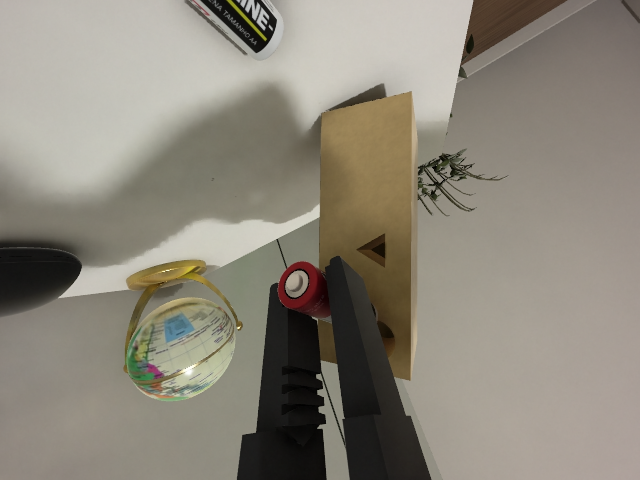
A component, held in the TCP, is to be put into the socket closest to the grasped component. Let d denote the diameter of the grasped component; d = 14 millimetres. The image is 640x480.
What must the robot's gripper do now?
Tilt the component's back end 9.0° right and 23.4° down in the image, pivoting on its leading end. Shift the component 3.6 mm right and 11.1 mm down in the image. Then slide it straight in.
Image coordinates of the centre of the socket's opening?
(374,339)
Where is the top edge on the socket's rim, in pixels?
(374,319)
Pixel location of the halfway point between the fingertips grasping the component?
(316,283)
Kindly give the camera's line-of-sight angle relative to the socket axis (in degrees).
23.0°
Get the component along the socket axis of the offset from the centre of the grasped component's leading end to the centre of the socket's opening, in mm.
5.3 mm
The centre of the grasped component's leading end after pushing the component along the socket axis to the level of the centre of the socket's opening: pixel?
(366,313)
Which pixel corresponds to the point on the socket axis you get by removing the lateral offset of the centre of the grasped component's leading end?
(371,344)
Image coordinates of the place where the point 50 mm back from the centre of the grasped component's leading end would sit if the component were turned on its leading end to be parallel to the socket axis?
(310,367)
